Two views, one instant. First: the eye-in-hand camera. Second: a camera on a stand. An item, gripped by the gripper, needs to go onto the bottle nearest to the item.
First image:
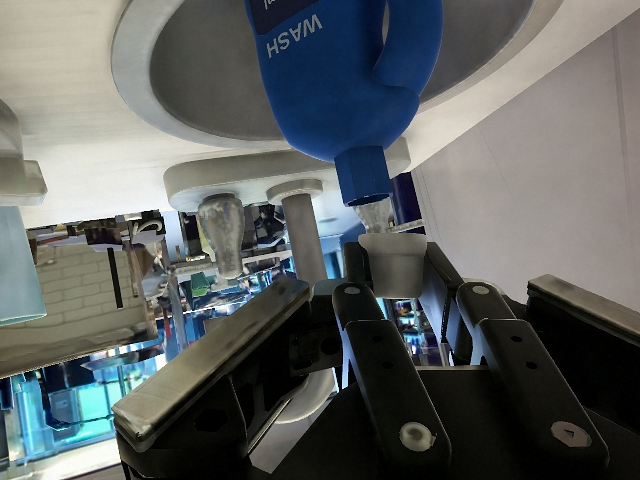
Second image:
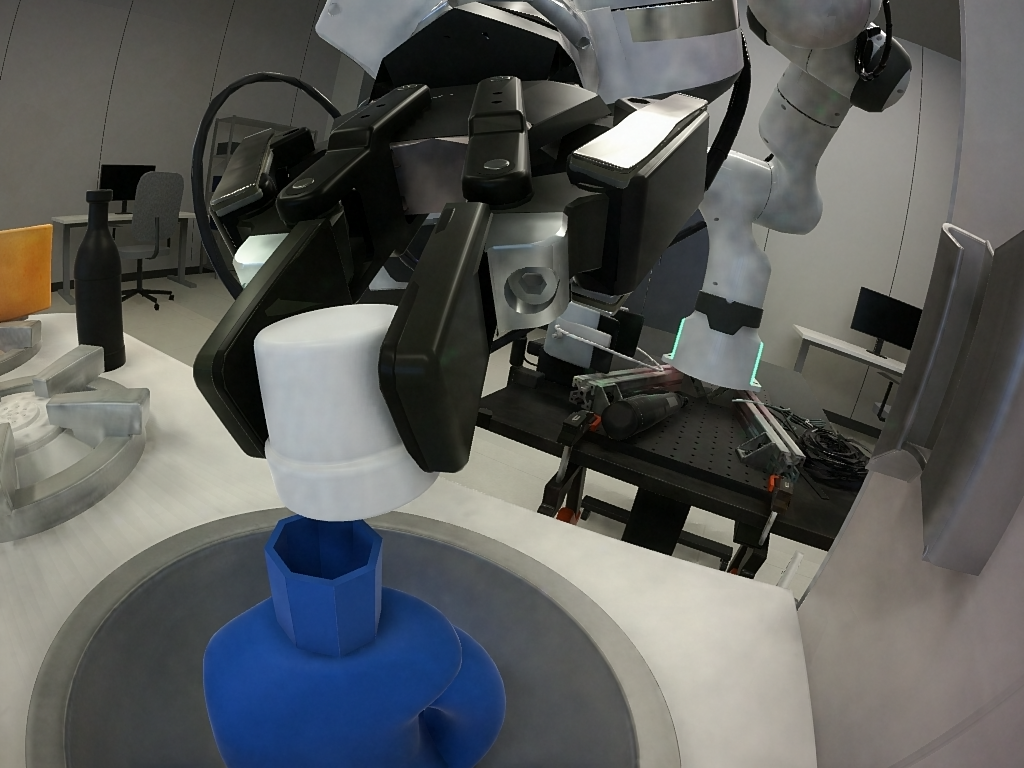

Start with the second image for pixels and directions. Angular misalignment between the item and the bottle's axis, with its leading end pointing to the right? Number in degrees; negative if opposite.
13
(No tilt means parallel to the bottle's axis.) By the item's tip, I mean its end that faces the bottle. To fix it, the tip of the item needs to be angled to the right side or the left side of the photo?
It needs to be angled to the left side.
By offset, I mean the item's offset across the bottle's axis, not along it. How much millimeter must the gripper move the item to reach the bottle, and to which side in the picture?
6 mm to the left
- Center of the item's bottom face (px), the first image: (392, 235)
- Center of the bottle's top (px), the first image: (368, 200)
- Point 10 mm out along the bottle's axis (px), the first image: (374, 225)
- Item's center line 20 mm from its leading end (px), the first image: (392, 289)
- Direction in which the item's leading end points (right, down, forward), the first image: [0.01, -1.00, 0.07]
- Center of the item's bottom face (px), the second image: (358, 471)
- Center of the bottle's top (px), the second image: (324, 543)
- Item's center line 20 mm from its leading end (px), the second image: (333, 341)
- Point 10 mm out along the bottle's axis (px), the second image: (322, 494)
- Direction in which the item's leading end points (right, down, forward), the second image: [0.05, 0.93, 0.36]
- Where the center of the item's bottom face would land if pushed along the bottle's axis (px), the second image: (357, 548)
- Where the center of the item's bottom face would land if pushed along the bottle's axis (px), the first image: (383, 196)
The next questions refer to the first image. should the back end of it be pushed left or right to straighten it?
right
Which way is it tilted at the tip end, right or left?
right
